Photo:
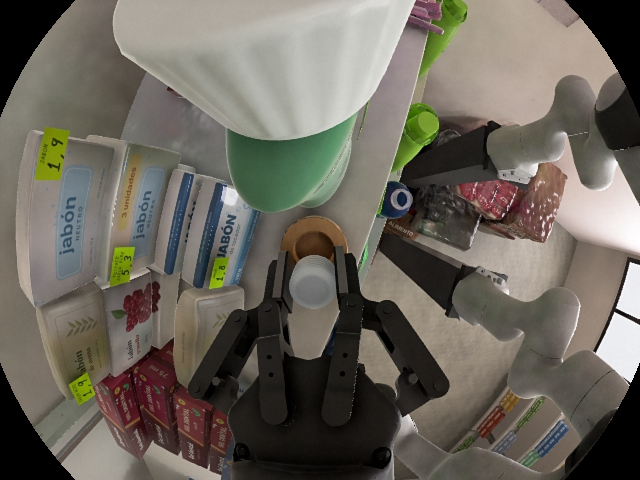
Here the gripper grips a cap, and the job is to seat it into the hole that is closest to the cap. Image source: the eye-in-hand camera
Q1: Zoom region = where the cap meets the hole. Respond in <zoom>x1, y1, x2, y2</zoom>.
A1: <zoom>240, 210, 370, 340</zoom>
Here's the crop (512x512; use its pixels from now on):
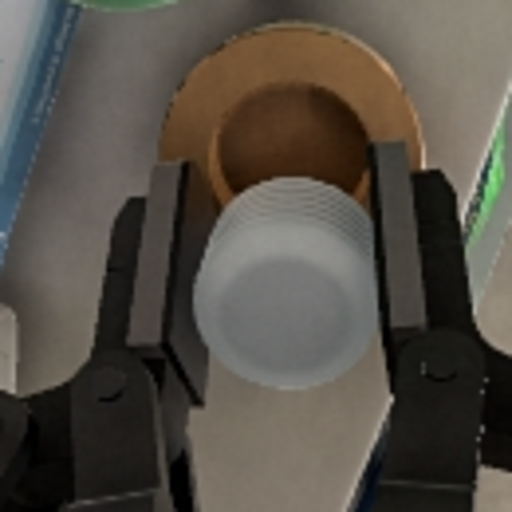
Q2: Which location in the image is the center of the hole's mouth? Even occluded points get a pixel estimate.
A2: (290, 162)
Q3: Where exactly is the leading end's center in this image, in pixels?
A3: (294, 258)
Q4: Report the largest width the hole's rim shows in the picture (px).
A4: 164
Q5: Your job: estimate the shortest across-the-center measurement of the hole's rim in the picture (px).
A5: 159
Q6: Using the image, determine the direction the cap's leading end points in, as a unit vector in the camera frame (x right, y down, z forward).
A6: [0.06, -0.26, 0.96]
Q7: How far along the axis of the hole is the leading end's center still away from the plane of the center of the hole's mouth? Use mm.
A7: Can't tell exactly from nearly end-on: about 1 to 20 mm. A look from the side would help.
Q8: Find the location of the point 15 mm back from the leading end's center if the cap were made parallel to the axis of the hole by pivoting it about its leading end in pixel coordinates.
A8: (291, 286)
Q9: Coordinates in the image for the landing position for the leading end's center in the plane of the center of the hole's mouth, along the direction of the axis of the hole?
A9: (298, 231)
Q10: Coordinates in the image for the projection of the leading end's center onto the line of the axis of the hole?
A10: (286, 182)
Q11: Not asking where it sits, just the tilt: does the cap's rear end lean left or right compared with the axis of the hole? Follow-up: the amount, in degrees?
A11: 3° left
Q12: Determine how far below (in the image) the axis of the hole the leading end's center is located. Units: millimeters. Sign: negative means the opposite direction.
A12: +13.7
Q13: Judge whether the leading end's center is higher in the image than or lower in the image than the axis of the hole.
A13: Lower
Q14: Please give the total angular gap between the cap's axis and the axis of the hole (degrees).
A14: 7
